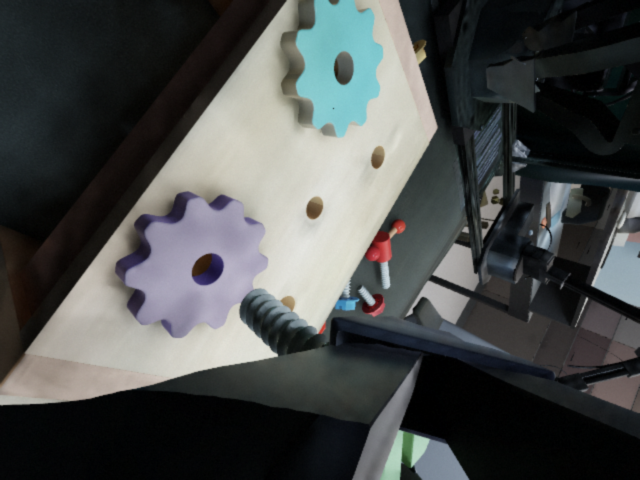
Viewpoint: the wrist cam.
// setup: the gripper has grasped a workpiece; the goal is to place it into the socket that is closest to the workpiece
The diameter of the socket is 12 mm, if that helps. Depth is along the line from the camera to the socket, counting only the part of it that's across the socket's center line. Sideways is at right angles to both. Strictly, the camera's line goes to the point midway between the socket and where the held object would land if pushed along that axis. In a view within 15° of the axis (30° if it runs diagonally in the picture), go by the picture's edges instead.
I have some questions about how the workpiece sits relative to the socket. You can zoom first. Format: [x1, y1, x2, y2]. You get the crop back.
[140, 180, 320, 360]
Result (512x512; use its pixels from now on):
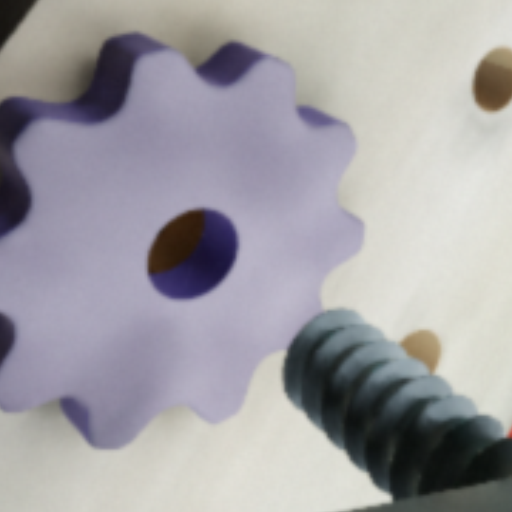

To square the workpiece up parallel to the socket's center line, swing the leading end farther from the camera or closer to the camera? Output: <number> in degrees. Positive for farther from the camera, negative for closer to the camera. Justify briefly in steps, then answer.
Leading end at [323, 348]
20 mm back along its center line: [429, 438]
If it were straight, that would be at [443, 436]
The difference has a component of 9.3 px closer to the camera
At about 6.14 px/mm, that's 9.3 / 6.14 = 1.5 mm
Its rear end leans asin(1.5 / 20) = 4° that way, so its leading end points farther from the camera
=> -4

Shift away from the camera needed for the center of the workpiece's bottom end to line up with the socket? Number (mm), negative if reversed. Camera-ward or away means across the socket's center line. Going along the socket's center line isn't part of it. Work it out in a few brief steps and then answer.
Leading end at [323, 348], socket at [194, 254]
Gap along the axis ≈ 24.4 mm
Pushed straight in, it lands at [212, 266]
Its miss has a component of 20.4 px farther from the camera
Scale that way ≈ 6.48 px/mm
Offset = 20.4 / 6.48 = 3.1 mm
=> -3.1
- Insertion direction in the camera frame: [-0.71, -0.31, 0.64]
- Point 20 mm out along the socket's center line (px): [283, 320]
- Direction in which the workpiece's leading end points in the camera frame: [-0.65, -0.30, 0.70]
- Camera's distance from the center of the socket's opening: 12.4 cm
